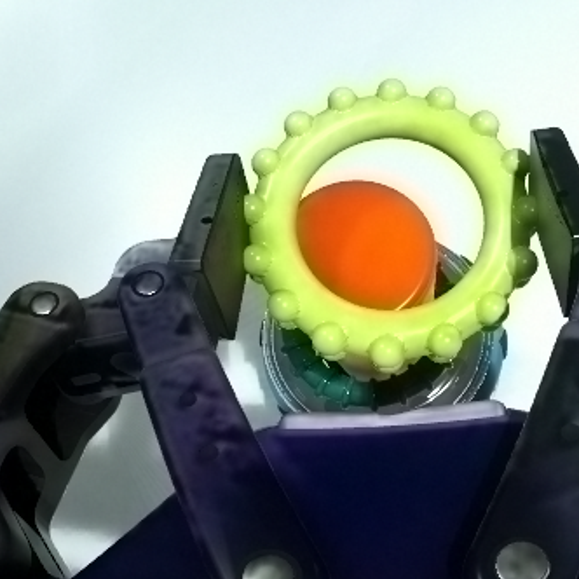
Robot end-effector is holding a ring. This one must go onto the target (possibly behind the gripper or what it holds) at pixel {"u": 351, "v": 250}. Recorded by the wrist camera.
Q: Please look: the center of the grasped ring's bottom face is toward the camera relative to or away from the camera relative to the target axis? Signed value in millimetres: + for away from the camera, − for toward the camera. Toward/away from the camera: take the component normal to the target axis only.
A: 0.8
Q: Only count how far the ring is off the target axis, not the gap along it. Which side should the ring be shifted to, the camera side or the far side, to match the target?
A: The camera side, 0.8 mm.
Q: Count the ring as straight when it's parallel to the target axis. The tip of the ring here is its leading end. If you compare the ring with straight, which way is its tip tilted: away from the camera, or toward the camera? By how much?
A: Away from the camera, 4 degrees
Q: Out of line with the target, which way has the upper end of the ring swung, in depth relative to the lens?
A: Toward the lens
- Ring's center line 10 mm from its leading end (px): (389, 216)
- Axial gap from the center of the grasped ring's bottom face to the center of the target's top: 5.6 mm
